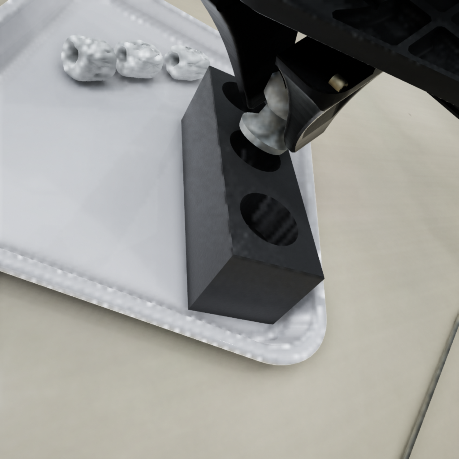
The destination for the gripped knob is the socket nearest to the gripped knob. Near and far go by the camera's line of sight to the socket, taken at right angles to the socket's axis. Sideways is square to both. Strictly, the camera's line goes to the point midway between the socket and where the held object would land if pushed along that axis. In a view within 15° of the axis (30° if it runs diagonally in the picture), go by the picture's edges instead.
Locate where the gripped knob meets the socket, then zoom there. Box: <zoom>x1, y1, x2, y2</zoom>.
<zoom>200, 80, 320, 200</zoom>
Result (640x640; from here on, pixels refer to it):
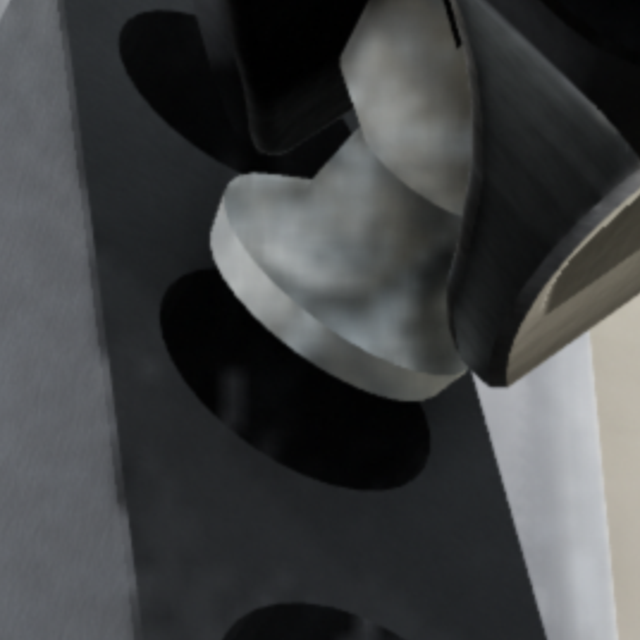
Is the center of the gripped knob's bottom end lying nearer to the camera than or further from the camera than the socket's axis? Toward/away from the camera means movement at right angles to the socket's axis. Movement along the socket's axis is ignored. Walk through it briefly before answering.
Lower end at (329, 305), socket at (297, 376)
Gap along the axis ≈ 3.6 mm
Pushed straight in, it lands at (309, 334)
Its miss has a component of 41.5 px further from the camera
Scale that way ≈ 5.38 px/mm
Offset = 41.5 / 5.38 = 7.7 mm
Answer: further
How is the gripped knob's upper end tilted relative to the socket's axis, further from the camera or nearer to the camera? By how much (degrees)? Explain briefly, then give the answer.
If it were straight, the gripped knob would be seen about 62° from end-on
It's seen about 68° from end-on
Its upper end leans 68 - 62 = 6° further from the camera, so its lower end points nearer to the camera
Answer: further, 6 degrees
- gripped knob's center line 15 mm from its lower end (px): (421, 176)
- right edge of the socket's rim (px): (425, 466)
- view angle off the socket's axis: 60 degrees
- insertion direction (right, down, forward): [-0.46, 0.61, 0.64]
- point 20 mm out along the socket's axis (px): (414, 208)
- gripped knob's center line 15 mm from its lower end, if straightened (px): (415, 180)
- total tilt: 6 degrees
